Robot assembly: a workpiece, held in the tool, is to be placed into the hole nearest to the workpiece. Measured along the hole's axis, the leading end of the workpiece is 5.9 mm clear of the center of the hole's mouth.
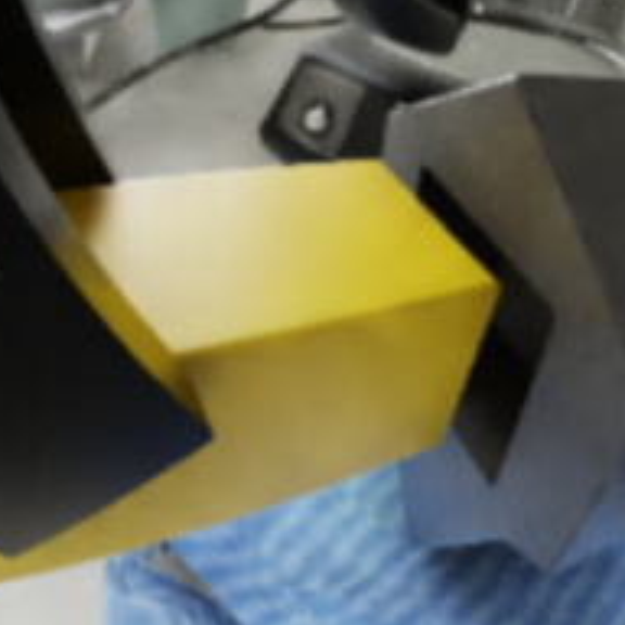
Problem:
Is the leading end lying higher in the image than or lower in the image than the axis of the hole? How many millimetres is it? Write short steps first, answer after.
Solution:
Leading end at (410, 301), hole at (455, 328)
Gap along the axis ≈ 5.9 mm
Pushed straight in, it lands at (451, 294)
Its miss has a component of 34.1 px up in the image
Scale that way ≈ 7.66 px/mm
Offset = 34.1 / 7.66 = 4.5 mm
Answer: 4.5 mm higher

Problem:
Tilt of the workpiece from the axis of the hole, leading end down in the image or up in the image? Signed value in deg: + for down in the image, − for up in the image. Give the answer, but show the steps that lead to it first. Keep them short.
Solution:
Leading end at (410, 301)
20 mm back along its center line: (260, 336)
If it were straight, that would be at (253, 330)
The difference has a component of 7.9 px down in the image
At about 9.03 px/mm, that's 7.9 / 9.03 = 0.9 mm
Its tail end leans asin(0.9 / 20) = 3° that way, so its leading end points up in the image
Answer: -3

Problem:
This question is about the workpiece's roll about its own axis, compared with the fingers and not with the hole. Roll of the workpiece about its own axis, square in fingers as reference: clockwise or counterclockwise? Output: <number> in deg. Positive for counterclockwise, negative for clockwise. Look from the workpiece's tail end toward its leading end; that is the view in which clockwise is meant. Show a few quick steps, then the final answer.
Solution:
Across its leading end, its midline runs from (361, 240) to (472, 375)
Square in the fingers, that would run from (360, 243) to (473, 372)
So it's rolled about 2° clockwise
Answer: -2

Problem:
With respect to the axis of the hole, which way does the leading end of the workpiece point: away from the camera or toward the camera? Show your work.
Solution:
If it were straight, the workpiece would be seen about 68° from end-on
It's seen about 59° from end-on
Its tail end leans 68 - 59 = 9° toward the camera, so its leading end points away from the camera
Answer: away
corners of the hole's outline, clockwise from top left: (421, 161), (557, 313), (493, 490), (395, 335)
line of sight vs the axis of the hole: 64 degrees
